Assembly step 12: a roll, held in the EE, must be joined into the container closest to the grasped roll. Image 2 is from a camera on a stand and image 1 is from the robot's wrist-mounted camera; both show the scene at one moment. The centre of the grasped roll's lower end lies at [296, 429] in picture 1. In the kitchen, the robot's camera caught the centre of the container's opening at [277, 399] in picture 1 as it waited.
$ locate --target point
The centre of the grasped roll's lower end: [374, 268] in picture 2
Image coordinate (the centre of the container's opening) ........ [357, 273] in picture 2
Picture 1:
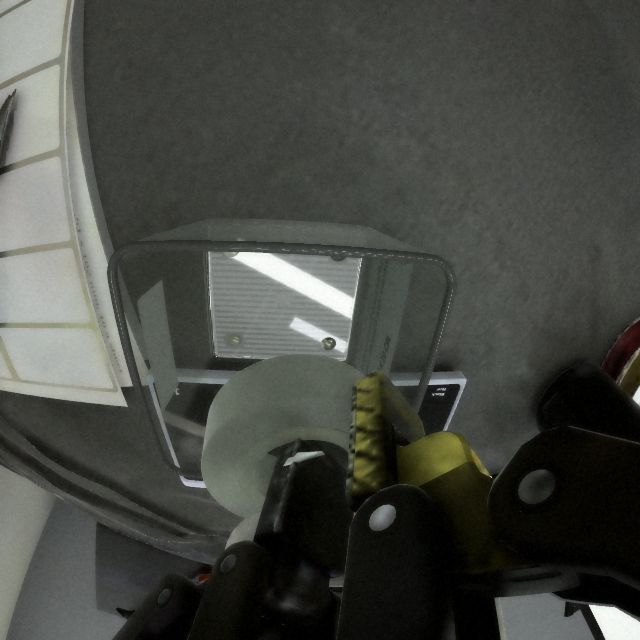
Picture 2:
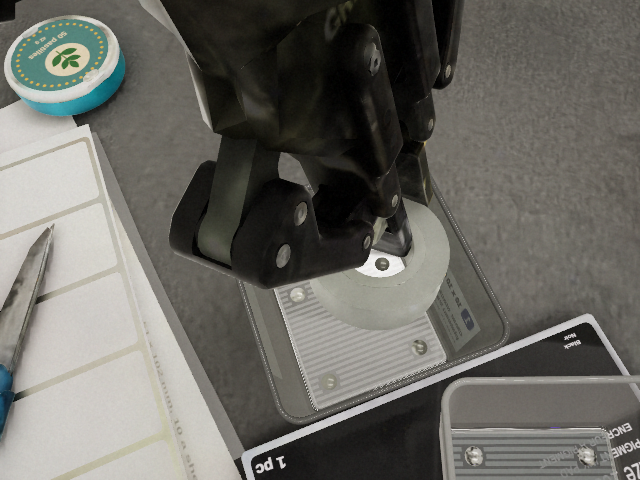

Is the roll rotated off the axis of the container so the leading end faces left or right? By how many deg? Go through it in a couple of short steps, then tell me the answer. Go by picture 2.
Leading end at [374, 268]
10 mm back along its center line: [376, 256]
If it were straight, that would be at [374, 259]
The difference has a component of 1.1 px right
At about 2.57 px/mm, that's 1.1 / 2.57 = 0.4 mm
Its tail end leans asin(0.4 / 10) = 2° that way, so its leading end points left
=> 2 deg left

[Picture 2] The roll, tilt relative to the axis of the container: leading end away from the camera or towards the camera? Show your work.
Leading end at [374, 268]
10 mm back along its center line: [376, 256]
If it were straight, that would be at [374, 259]
The difference has a component of 2.9 px away from the camera
At about 2.36 px/mm, that's 2.9 / 2.36 = 1.2 mm
Its tail end leans asin(1.2 / 10) = 7° that way, so its leading end points towards the camera
=> towards

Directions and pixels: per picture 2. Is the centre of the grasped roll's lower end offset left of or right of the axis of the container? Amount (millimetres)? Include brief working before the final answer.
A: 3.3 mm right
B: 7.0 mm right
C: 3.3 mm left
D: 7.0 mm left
Leading end at [374, 268], container at [357, 273]
Gap along the axis ≈ 9.3 mm
Pushed straight in, it lands at [373, 276]
Its miss has a component of 16.6 px right
Scale that way ≈ 2.36 px/mm
Offset = 16.6 / 2.36 = 7.0 mm
=> B

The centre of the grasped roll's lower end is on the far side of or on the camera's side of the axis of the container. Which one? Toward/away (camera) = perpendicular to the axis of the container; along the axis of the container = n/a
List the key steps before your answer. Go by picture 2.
Picture 2: leading end at [374, 268], container at [357, 273]
Picture 1: leading end at [296, 429], container at [277, 399]
Let g be the gap along the axis, d the offset away from picture 2's camera, and s the offset to the right in picture 2
s ≈ 7.0 mm
In picture 2 it looks 1.9 mm out along the axis: 0.35 g + 0.93 d - 0.04 s = 1.9
In picture 1 it looks 9.1 mm out along the axis: 0.68 g - 0.68 d + 0.29 s = 9.1
Solving: g = 9.3 mm, d = -1.1 mm
=> camera's side

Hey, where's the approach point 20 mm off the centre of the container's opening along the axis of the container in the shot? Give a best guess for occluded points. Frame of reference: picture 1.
[275, 447]

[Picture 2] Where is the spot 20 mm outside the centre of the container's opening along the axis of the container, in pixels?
[357, 255]

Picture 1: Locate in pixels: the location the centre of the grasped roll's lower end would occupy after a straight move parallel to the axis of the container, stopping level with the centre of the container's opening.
[295, 408]

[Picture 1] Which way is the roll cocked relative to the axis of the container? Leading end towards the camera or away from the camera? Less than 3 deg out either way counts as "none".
away

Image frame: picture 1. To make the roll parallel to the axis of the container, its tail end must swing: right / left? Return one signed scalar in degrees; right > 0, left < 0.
-5

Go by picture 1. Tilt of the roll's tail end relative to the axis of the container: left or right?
right
